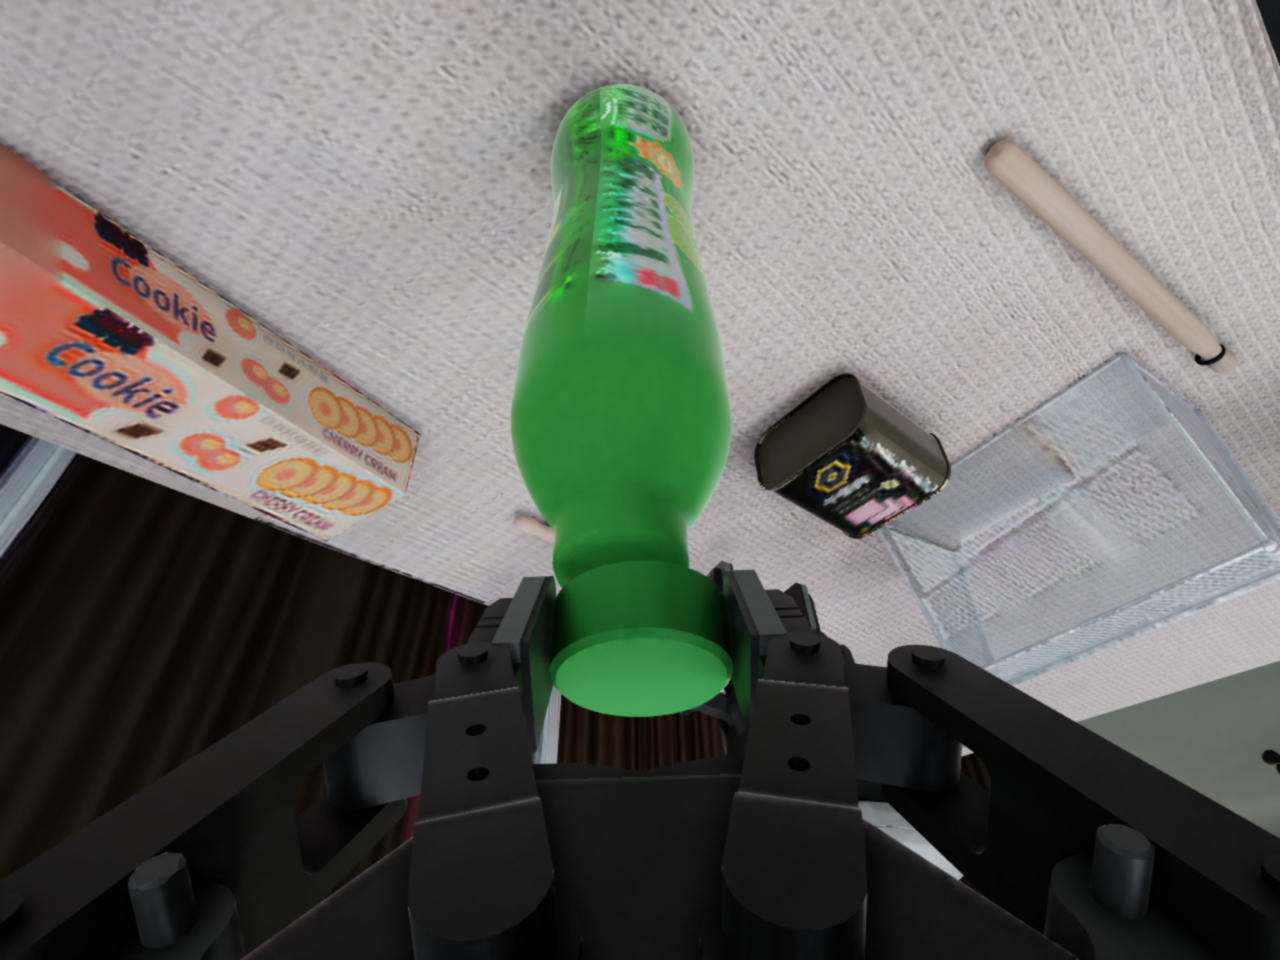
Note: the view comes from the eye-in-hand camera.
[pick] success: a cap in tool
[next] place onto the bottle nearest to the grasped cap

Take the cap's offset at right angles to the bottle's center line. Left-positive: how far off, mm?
-4.5 mm
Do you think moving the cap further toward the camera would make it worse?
Yes
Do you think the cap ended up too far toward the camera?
Yes
